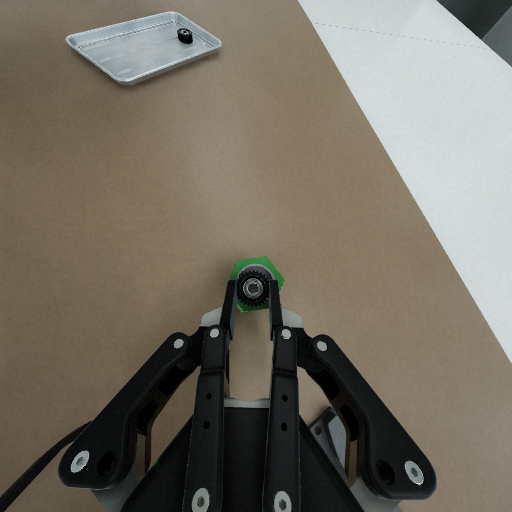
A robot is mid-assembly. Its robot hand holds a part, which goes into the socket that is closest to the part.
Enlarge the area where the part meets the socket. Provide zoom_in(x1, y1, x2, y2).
zoom_in(220, 250, 320, 350)
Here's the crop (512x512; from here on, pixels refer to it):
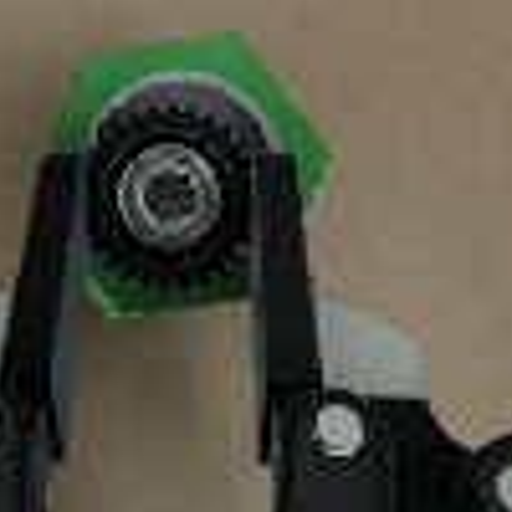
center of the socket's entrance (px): [180, 173]
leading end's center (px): [171, 189]
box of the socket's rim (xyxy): [86, 79, 274, 268]
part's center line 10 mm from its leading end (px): [169, 195]
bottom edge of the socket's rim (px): [180, 268]
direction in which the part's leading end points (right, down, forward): [0.02, 0.07, 1.00]
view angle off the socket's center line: 5°
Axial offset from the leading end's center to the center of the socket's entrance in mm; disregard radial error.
Can't tell exactly when looking along the axis: probably 0 to 11 mm. A side view would settle it.
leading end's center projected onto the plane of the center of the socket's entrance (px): [171, 188]
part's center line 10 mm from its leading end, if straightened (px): [169, 195]
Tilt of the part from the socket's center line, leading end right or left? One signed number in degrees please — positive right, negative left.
0
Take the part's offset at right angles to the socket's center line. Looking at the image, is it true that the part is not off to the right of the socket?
Yes
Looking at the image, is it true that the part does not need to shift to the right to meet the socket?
No
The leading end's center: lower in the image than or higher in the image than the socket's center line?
lower
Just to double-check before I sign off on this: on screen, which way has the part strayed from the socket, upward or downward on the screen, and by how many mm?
Downward, 2.4 mm
